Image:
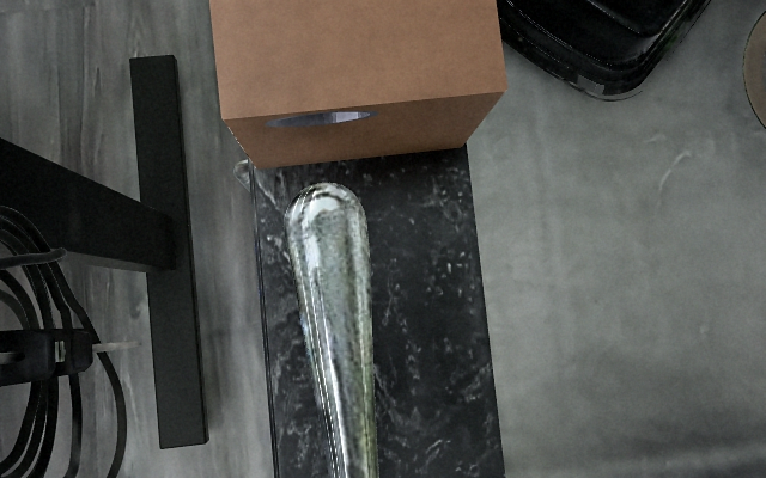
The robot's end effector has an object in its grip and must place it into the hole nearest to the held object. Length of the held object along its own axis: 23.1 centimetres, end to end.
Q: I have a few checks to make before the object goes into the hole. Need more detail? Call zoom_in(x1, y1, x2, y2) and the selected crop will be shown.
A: zoom_in(80, 30, 510, 460)
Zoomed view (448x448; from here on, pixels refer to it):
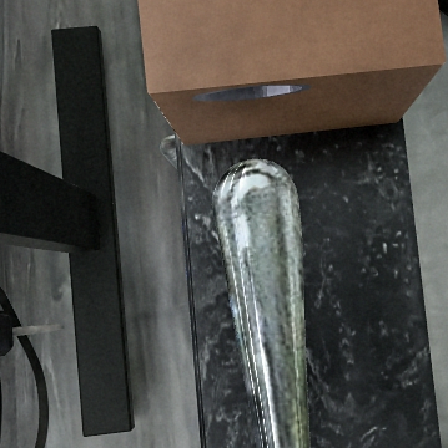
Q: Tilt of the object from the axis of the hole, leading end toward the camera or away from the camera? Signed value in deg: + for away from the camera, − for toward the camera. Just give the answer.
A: 15
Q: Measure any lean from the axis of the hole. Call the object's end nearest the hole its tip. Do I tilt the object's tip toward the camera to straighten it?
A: Yes.
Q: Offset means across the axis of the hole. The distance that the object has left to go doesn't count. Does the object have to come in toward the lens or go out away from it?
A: out
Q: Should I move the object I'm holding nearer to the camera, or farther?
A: I should move it farther.
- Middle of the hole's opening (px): (252, 92)
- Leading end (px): (252, 160)
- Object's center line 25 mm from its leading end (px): (261, 250)
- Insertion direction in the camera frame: [-0.12, -0.99, 0.08]
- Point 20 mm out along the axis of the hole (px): (260, 163)
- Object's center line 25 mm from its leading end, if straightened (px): (263, 254)
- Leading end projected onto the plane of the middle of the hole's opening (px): (244, 85)
